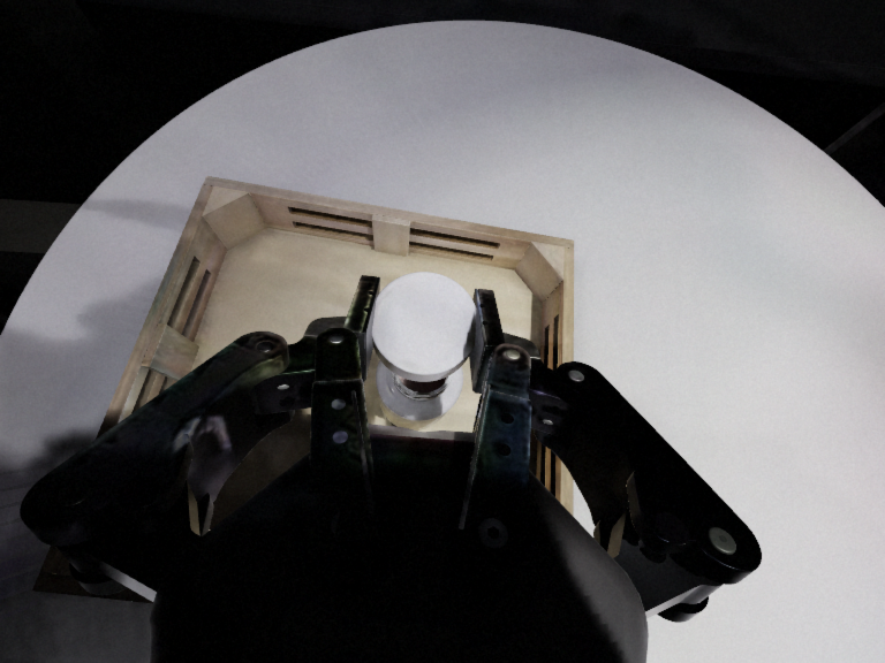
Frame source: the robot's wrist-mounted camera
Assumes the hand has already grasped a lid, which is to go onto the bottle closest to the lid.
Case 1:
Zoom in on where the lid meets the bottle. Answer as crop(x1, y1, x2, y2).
crop(320, 210, 530, 420)
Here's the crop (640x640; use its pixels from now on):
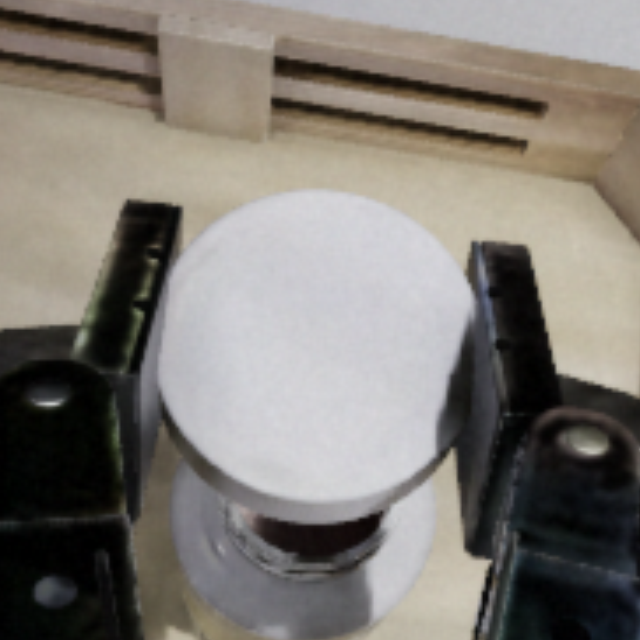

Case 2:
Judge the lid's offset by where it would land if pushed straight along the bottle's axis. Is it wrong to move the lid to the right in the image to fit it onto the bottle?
No

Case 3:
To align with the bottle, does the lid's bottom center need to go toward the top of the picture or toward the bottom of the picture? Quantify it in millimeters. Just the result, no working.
6.7 mm up
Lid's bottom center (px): [314, 368]
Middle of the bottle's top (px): [314, 474]
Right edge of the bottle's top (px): [406, 477]
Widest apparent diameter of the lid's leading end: 317 px
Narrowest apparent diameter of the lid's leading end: 297 px
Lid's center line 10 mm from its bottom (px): [319, 341]
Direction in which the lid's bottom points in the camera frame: [-0.11, 0.31, 0.94]

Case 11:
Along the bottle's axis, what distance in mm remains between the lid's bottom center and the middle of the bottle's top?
Unclear at this size: about 62 to 86 mm. A closer look would settle it.
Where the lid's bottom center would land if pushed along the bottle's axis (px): [286, 508]
